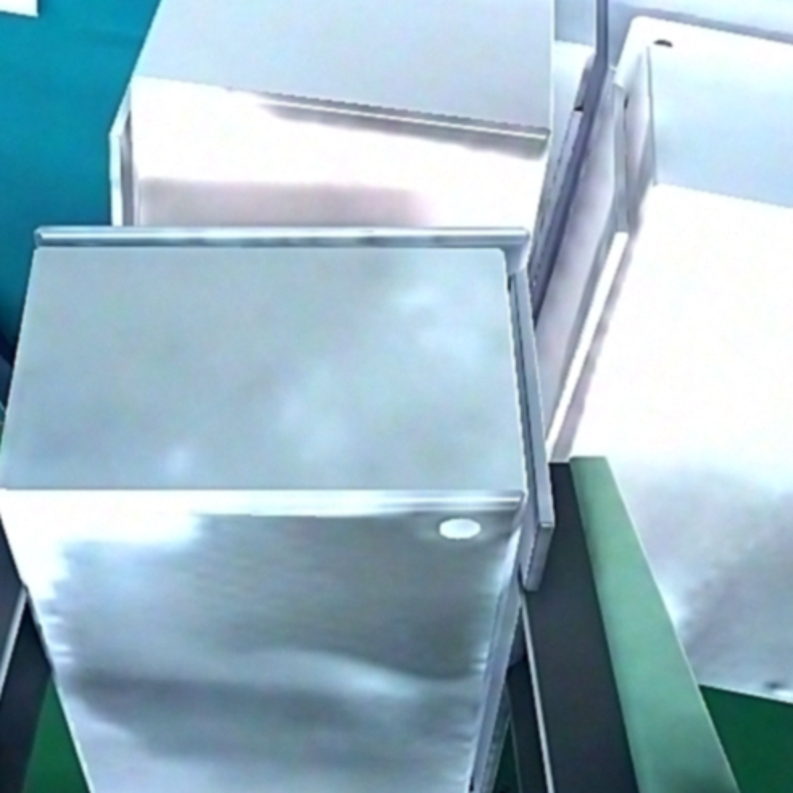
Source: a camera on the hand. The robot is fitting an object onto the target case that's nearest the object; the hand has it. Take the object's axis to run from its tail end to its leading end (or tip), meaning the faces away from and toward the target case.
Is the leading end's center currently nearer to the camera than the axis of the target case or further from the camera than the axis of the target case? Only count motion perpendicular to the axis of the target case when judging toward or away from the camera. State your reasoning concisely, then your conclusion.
Leading end at (290, 471), target case at (302, 388)
Gap along the axis ≈ 12.0 mm
Pushed straight on, it lands at (304, 400)
Its miss has a component of 11.5 px further from the camera
Scale that way ≈ 4.69 px/mm
Offset = 11.5 / 4.69 = 2.5 mm
So: Further
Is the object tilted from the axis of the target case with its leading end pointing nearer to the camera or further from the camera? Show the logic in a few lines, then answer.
If it were straight, the object would be seen about 53° from end-on
It's seen about 61° from end-on
Its tail end leans 61 - 53 = 8° further from the camera, so its leading end points nearer to the camera
So: Nearer
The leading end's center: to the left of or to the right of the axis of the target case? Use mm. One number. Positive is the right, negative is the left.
0.7
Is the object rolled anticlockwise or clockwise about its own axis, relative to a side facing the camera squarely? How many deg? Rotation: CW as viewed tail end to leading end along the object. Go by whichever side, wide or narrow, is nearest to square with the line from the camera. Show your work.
Across its leading end, its midline runs from (88, 470) to (492, 471)
Square to the camera, that would run from (88, 467) to (491, 474)
So it's rolled about 2° anticlockwise
So: Anticlockwise, 2°
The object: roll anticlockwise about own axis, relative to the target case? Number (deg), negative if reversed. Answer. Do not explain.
2
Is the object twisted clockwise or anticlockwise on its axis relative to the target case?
Anticlockwise
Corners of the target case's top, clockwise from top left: (99, 81), (547, 141), (456, 622), (123, 569)
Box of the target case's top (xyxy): [99, 81, 547, 622]
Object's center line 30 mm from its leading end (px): (285, 699)
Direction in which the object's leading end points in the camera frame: [0.00, -0.72, 0.70]
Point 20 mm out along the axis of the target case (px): (277, 509)
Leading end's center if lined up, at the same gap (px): (288, 458)
